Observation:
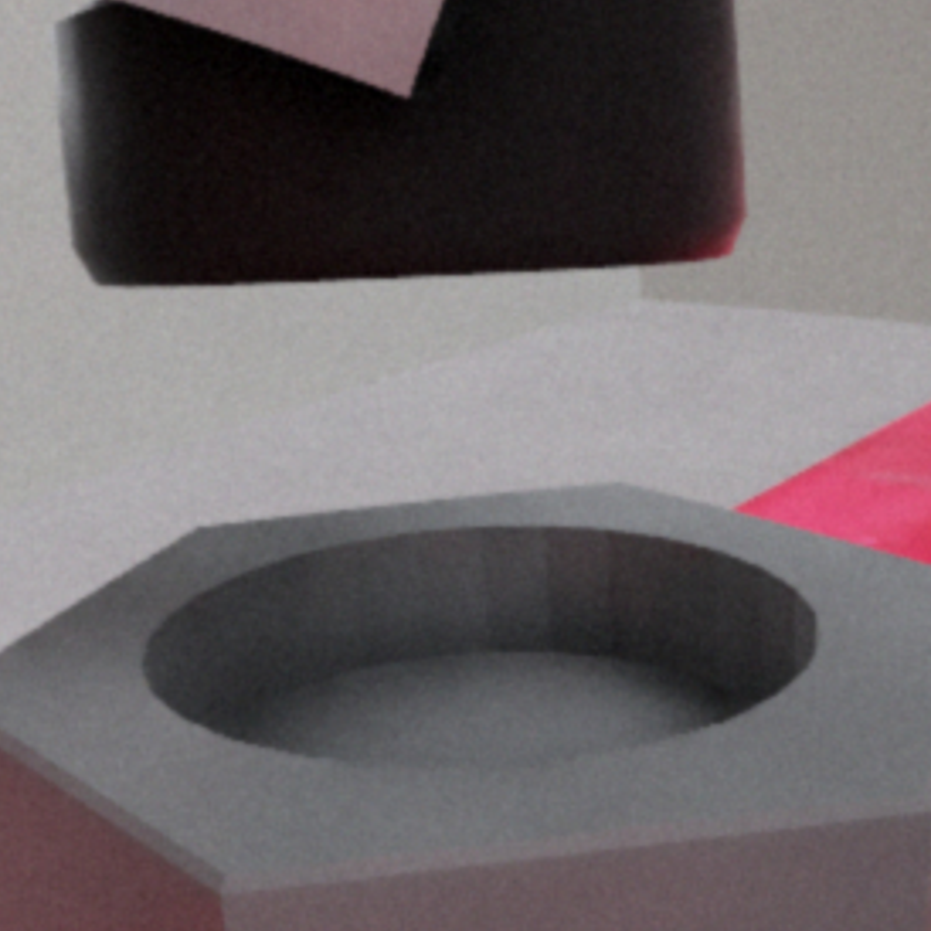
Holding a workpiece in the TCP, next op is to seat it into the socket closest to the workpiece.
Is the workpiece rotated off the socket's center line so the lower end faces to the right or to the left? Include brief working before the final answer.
Lower end at [411, 258]
10 mm back along its center line: [396, 69]
If it were straight, that would be at [389, 69]
The difference has a component of 6.6 px to the right
At about 19.62 px/mm, that's 6.6 / 19.62 = 0.3 mm
Its upper end leans asin(0.3 / 10) = 2° that way, so its lower end points to the left
=> Left

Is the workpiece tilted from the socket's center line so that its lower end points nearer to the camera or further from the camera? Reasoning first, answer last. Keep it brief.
If it were straight, the workpiece would be seen about 83° from end-on
It's seen about 87° from end-on
Its upper end leans 87 - 83 = 4° further from the camera, so its lower end points nearer to the camera
=> Nearer

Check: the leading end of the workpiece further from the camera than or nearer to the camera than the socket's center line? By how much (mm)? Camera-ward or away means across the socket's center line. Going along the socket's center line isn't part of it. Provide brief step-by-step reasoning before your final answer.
Lower end at [411, 258], socket at [479, 623]
Gap along the axis ≈ 18.6 mm
Pushed straight in, it lands at [441, 592]
Its miss has a component of 32.6 px further from the camera
Scale that way ≈ 6.11 px/mm
Offset = 32.6 / 6.11 = 5.3 mm
=> Further, 5.3 mm
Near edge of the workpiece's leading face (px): [409, 279]
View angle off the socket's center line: 70°
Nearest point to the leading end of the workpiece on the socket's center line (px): [450, 268]
